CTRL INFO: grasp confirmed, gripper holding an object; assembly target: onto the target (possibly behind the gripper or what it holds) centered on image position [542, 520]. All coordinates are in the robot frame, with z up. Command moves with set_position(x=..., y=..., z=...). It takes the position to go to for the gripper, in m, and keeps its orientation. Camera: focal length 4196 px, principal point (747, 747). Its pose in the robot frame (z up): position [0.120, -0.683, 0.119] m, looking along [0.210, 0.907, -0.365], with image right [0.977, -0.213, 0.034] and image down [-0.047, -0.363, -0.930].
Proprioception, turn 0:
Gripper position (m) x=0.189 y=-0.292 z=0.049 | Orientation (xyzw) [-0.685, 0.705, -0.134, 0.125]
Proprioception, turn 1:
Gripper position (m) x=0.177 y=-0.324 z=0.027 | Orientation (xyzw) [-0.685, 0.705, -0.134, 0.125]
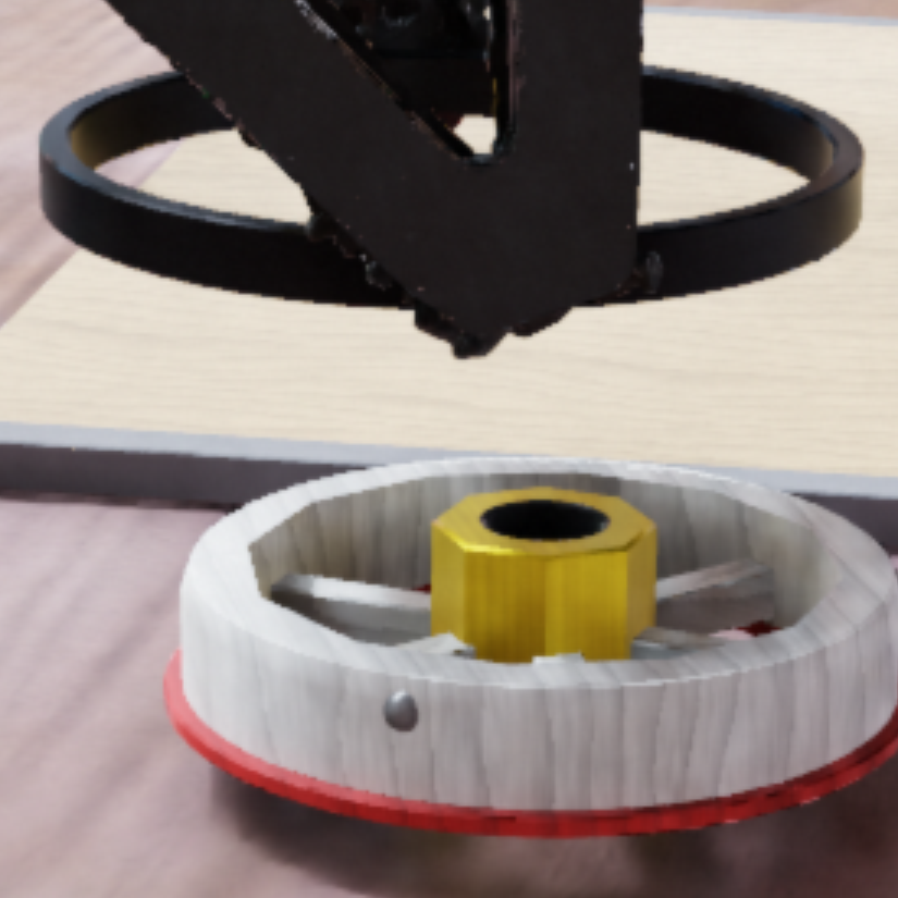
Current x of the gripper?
0.177 m
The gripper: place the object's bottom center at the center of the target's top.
set_position(x=0.185, y=-0.324, z=-0.003)
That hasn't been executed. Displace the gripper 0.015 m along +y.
set_position(x=0.177, y=-0.309, z=0.027)
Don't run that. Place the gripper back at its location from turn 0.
set_position(x=0.189, y=-0.292, z=0.049)
